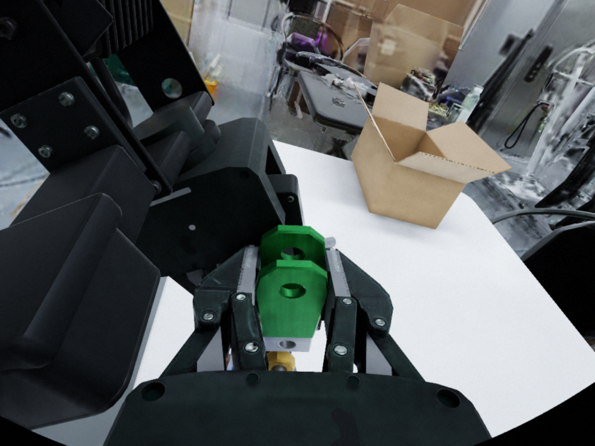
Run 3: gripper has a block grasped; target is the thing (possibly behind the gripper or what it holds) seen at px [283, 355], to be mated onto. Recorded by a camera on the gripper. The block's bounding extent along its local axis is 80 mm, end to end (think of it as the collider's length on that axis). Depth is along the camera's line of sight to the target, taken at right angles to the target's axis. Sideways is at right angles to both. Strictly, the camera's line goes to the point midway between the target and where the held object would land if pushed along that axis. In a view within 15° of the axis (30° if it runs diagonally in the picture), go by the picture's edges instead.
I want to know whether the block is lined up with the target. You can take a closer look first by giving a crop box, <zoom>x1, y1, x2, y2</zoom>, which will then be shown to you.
<zoom>260, 290, 360, 390</zoom>
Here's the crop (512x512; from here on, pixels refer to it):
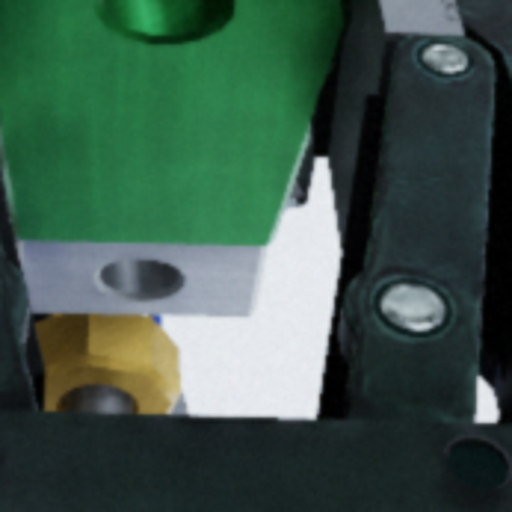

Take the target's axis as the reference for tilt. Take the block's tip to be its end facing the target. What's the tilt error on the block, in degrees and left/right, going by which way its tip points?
10° right

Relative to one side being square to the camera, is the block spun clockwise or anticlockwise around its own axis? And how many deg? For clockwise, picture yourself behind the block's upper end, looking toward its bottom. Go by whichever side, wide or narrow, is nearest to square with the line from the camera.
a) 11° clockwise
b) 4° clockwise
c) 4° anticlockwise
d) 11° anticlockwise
c

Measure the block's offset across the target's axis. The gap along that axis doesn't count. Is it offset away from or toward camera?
Away

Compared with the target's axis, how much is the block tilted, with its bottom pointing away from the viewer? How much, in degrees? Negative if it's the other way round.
+15

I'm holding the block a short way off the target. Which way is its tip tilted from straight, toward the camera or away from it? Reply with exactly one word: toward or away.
away
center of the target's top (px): [118, 334]
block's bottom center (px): [137, 234]
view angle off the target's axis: 37°
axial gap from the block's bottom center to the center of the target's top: 15.7 mm
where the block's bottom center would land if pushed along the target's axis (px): [98, 315]
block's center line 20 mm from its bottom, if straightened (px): [192, 120]
